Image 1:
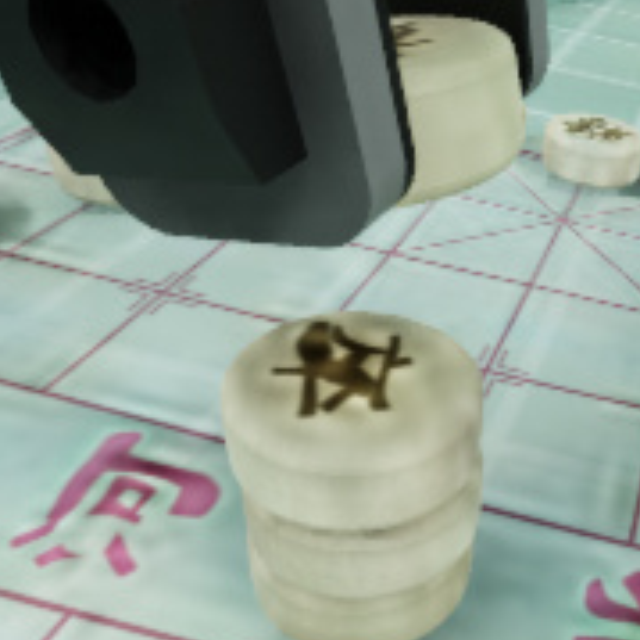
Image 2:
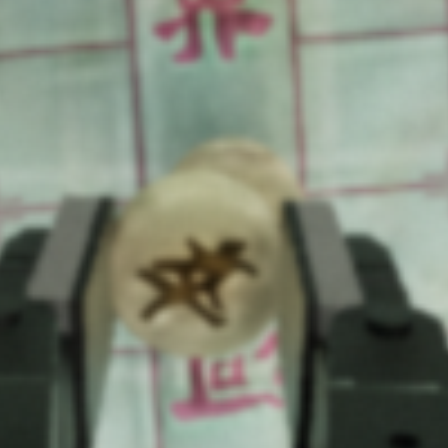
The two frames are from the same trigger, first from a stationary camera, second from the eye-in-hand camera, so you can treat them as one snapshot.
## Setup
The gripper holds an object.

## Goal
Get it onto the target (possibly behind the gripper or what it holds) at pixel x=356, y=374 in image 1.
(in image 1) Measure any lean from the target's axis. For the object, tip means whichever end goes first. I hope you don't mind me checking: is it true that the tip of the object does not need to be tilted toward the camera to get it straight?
Yes

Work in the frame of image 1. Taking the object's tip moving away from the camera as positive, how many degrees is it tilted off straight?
-5°

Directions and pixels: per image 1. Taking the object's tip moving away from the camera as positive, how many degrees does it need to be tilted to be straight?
5°

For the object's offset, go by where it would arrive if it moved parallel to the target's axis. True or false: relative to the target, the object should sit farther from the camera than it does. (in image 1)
False

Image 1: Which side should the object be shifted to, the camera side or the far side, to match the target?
The camera side, 4.9 mm.

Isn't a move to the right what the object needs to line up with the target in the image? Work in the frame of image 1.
No

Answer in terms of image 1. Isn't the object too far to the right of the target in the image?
Yes

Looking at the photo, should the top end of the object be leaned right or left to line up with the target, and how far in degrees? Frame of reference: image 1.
Right, 10°

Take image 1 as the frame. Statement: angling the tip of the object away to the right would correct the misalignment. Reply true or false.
false

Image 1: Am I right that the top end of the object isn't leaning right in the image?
Yes
